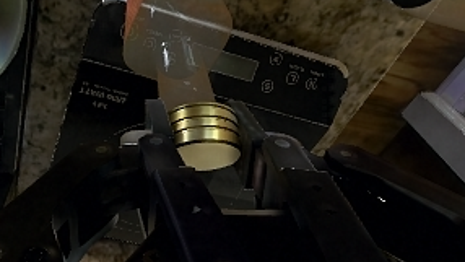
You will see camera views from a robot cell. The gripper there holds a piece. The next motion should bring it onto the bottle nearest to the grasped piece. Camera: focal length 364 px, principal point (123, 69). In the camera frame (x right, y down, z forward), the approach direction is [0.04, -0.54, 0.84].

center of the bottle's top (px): (188, 112)
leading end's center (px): (198, 120)
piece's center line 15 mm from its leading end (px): (202, 153)
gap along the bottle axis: 6 mm
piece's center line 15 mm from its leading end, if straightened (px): (203, 145)
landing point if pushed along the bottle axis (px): (196, 111)
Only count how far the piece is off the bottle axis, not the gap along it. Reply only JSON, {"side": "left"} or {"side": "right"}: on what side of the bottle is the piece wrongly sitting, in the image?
{"side": "right"}
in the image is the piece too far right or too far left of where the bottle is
too far right
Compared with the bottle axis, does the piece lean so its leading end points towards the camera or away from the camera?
towards
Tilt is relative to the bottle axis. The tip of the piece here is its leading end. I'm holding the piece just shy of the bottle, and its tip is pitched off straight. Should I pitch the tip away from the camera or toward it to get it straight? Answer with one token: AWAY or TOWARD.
AWAY
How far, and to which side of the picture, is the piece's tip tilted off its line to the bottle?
3.7° to the right
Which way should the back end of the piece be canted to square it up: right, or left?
It should be canted right.
